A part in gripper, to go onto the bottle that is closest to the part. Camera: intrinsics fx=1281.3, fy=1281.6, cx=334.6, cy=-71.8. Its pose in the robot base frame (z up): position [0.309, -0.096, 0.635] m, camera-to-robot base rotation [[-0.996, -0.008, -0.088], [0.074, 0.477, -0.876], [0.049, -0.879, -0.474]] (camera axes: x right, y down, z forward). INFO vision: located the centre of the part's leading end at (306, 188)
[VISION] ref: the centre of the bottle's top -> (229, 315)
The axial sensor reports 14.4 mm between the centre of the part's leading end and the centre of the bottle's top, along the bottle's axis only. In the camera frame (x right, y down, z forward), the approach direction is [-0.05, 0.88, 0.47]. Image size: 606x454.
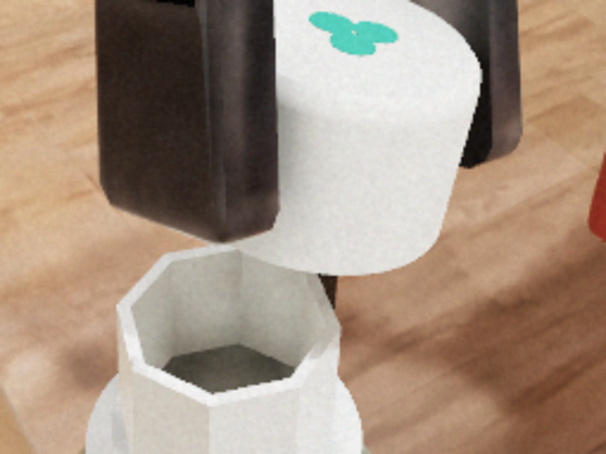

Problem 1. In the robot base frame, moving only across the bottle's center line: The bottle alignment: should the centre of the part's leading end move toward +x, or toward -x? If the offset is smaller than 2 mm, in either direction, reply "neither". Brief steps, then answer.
Move to the right ≈ -7.9 mm, along [-1.00, 0.05, 0.00]
Move away from the viewer ≈ -4.4 mm, along [-0.05, -1.00, 0.00]
x: -7.9 × -1.0 + -4.4 × -0.05 = 8.1 mm
Final answer: +x

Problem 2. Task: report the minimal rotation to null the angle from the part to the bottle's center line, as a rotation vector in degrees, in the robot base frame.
[-7, 10, 0]

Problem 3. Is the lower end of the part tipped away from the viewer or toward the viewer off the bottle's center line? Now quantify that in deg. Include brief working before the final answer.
Lower end at (306, 188)
10 mm back along its center line: (325, 107)
If it were straight, that would be at (309, 112)
The difference has a component of 7.7 px away from the viewer
At about 5.74 px/mm, that's 7.7 / 5.74 = 1.3 mm
Its back end leans asin(1.3 / 10) = 7° that way, so its lower end points toward the viewer
Final answer: toward, 7°

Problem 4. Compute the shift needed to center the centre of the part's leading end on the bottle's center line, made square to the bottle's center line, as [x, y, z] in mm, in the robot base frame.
[8.1, 4.0, 0.0]

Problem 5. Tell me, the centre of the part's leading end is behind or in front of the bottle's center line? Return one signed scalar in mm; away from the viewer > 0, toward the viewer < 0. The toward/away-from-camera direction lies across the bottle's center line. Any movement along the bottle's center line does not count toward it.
4.4

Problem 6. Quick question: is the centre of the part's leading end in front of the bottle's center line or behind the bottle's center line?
behind

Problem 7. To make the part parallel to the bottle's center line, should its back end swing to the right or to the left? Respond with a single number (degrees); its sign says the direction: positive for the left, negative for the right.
10

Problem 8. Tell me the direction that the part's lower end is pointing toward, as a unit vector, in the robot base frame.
[0.17, 0.13, -0.98]
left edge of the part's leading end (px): (168, 164)
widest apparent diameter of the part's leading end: 279 px
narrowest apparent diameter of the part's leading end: 148 px
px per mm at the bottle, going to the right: 9.1
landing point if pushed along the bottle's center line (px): (301, 288)
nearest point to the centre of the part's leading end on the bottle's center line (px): (230, 214)
